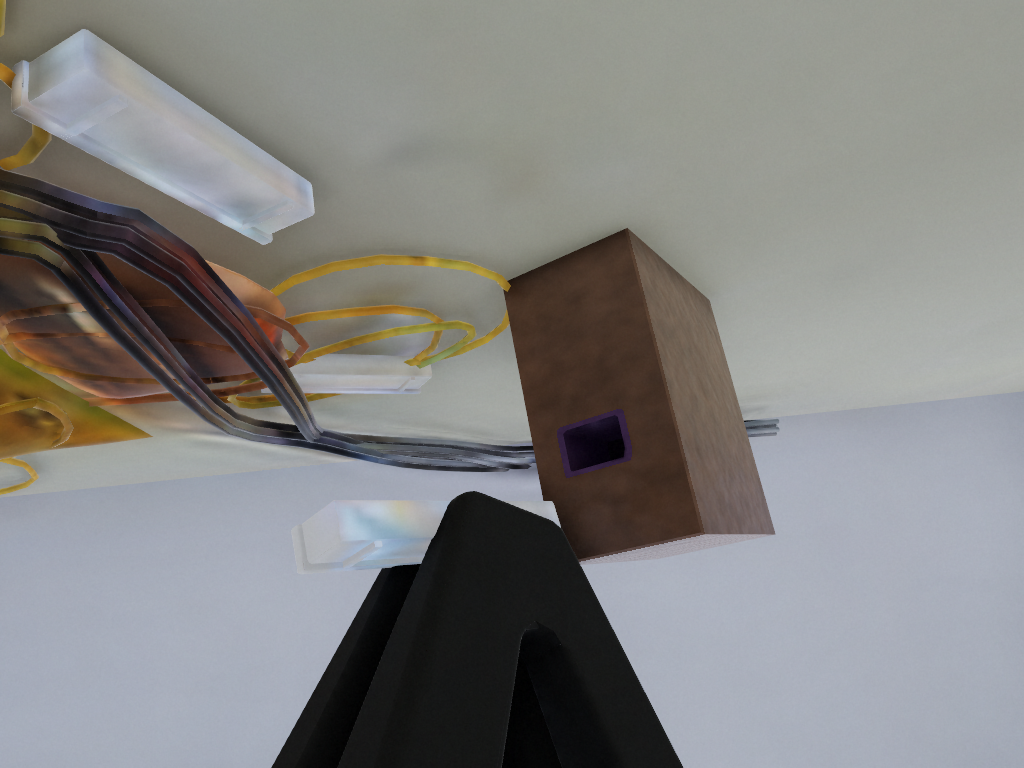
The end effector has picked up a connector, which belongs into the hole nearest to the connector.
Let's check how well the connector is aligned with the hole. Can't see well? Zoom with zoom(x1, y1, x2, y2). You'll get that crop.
zoom(310, 340, 660, 690)
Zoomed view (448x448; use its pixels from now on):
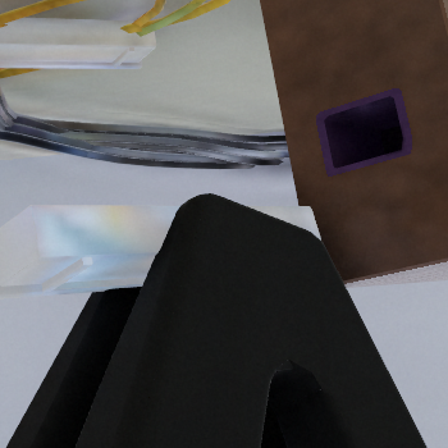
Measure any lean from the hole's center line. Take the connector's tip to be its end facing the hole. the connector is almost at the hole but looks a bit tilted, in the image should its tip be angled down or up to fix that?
its tip should be angled down.
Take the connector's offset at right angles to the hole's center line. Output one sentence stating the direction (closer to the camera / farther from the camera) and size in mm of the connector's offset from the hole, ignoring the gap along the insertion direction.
The connector is 1 mm farther from the camera.
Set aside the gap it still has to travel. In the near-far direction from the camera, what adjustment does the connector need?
Move it nearer the camera.
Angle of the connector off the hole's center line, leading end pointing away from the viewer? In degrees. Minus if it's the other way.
-13
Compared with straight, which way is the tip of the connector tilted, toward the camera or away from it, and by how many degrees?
Toward the camera, 13°
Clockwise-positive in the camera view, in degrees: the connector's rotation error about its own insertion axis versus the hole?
-9°
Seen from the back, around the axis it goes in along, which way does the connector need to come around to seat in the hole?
Clockwise
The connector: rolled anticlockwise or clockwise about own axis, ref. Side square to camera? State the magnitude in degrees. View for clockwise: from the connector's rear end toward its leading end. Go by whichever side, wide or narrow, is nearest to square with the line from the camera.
Anticlockwise, 19°
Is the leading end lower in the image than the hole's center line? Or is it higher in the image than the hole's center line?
Lower
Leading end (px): [296, 242]
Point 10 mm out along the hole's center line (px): [319, 122]
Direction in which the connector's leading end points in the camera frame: [0.71, 0.11, 0.70]
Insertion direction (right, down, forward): [0.52, 0.17, 0.83]
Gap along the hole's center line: 10 mm
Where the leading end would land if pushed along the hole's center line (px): [344, 243]
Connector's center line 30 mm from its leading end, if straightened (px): [87, 239]
